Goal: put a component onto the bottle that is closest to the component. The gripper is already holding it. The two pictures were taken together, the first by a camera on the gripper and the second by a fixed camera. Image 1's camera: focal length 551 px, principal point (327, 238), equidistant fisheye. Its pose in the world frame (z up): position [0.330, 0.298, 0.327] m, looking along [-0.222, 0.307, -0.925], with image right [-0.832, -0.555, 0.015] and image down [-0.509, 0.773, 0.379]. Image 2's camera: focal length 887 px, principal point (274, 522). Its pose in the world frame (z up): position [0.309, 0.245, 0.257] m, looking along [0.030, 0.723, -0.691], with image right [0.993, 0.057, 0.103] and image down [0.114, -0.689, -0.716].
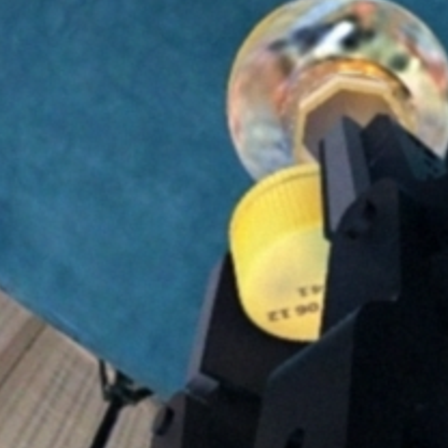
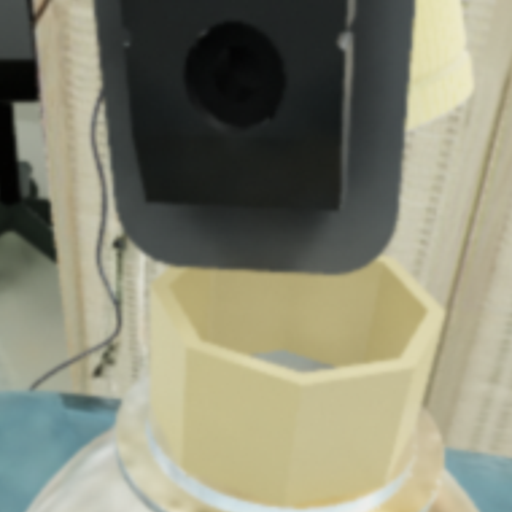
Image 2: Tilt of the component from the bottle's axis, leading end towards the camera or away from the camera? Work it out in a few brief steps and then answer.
If it were straight, the component would be seen about 70° from end-on
It's seen about 80° from end-on
Its tail end leans 80 - 70 = 10° away from the camera, so its leading end points towards the camera
Final answer: Towards
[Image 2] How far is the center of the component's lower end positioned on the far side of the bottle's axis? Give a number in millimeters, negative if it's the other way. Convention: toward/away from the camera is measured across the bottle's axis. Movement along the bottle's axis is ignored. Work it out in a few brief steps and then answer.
Image 2: leading end at (308, 128), bottle at (299, 298)
Image 1: leading end at (307, 228), bottle at (354, 142)
Let g be the gap along the axis, d the offset away from image 2's camera, and s the offset to the right in image 2
s ≈ -1.2 mm
In image 2 it looks 15.5 mm out along the axis: 0.87 g + 0.49 d = 15.5
In image 1 it looks -13.4 mm across the axis (right is positive): -0.78 d - 0.62 s = -13.4
Solving: g = 7.6 mm, d = 18.1 mm
Final answer: 18.1
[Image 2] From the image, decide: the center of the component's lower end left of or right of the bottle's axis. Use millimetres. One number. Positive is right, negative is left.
-1.2
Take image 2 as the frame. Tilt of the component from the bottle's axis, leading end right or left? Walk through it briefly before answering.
Leading end at (308, 128)
10 mm back along its center line: (283, 11)
If it were straight, that would be at (323, 11)
The difference has a component of 40.3 px left
At about 11.37 px/mm, that's 40.3 / 11.37 = 3.5 mm
Its tail end leans asin(3.5 / 10) = 20° that way, so its leading end points right
Final answer: Right
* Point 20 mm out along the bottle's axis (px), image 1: (361, 168)
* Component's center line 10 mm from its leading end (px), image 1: (318, 263)
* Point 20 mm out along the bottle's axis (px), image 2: (334, 45)
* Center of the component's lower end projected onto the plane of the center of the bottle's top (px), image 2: (299, 206)
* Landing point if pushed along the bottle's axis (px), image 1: (308, 215)
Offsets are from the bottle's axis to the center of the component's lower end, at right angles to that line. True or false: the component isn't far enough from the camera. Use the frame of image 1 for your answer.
False
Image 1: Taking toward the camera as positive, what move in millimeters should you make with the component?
14.8 mm
